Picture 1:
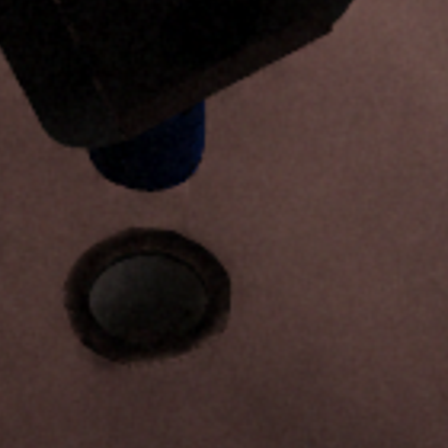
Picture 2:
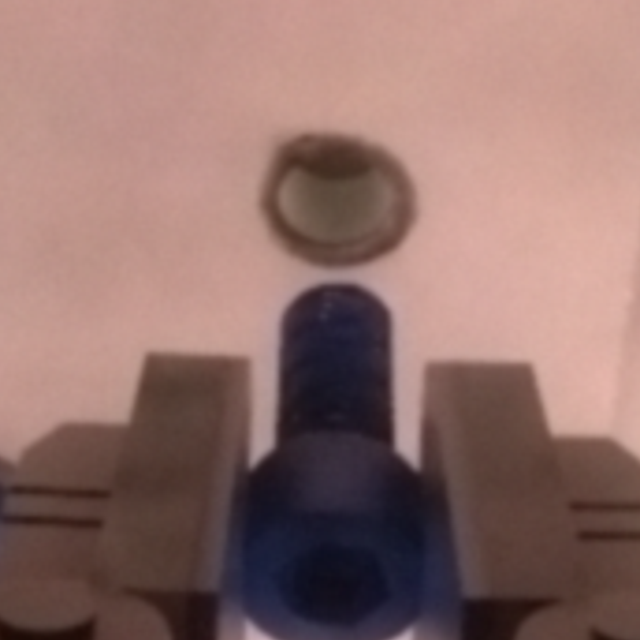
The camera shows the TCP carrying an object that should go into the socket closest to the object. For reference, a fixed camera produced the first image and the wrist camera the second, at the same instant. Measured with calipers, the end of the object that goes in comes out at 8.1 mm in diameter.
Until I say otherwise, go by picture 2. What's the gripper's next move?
It's lined up and straight, so slide it straight in.
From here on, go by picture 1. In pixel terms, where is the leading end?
(146, 151)
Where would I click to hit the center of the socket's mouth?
(147, 296)
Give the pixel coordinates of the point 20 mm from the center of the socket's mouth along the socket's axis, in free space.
(147, 117)
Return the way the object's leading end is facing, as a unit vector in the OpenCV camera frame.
[-0.02, 0.58, 0.81]
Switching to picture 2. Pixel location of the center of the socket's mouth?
(334, 201)
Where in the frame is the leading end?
(336, 324)
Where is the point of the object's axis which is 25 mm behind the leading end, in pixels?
(332, 555)
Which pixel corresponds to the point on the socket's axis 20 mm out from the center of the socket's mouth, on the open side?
(330, 356)
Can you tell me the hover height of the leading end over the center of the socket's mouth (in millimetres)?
16 mm
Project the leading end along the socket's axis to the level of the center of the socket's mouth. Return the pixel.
(339, 202)
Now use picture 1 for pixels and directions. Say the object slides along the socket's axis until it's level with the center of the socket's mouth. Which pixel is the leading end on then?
(147, 292)
